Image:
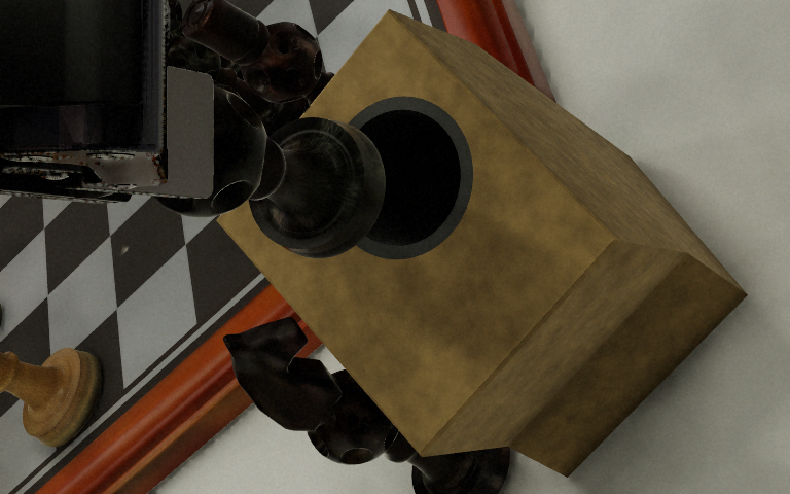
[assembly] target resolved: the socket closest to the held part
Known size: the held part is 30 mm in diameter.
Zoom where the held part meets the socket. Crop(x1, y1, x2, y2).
crop(150, 20, 530, 400)
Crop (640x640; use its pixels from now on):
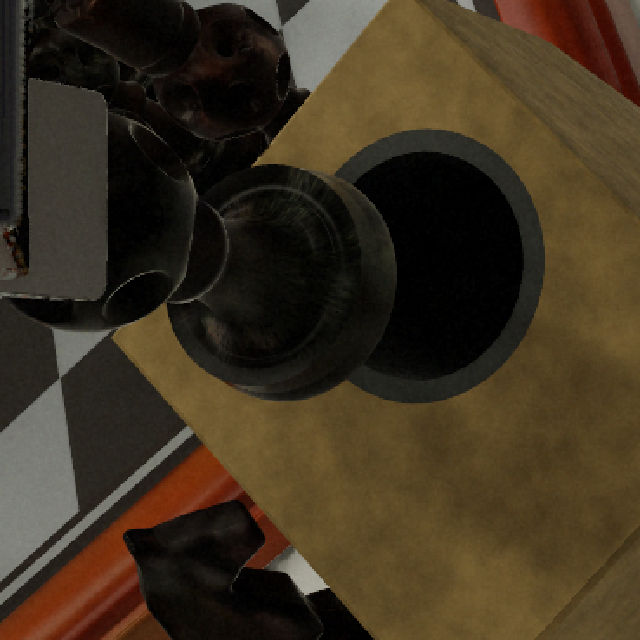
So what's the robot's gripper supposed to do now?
Tilt the held part's rear end 5° toward the bottom of the picture, pivoting on its leading end. Shift the held part 6 mm toward the top of the picture and 2 mm nearer to the camera. Then push it straight in.
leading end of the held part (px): (295, 287)
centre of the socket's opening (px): (418, 265)
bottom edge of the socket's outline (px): (396, 378)
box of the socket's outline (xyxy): [318, 152, 523, 380]
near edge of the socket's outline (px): (521, 285)
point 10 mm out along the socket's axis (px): (384, 258)
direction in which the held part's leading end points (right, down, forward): [0.45, 0.15, 0.88]
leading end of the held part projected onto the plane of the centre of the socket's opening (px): (397, 305)
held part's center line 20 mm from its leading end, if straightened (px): (214, 272)
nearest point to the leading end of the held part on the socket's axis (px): (317, 244)
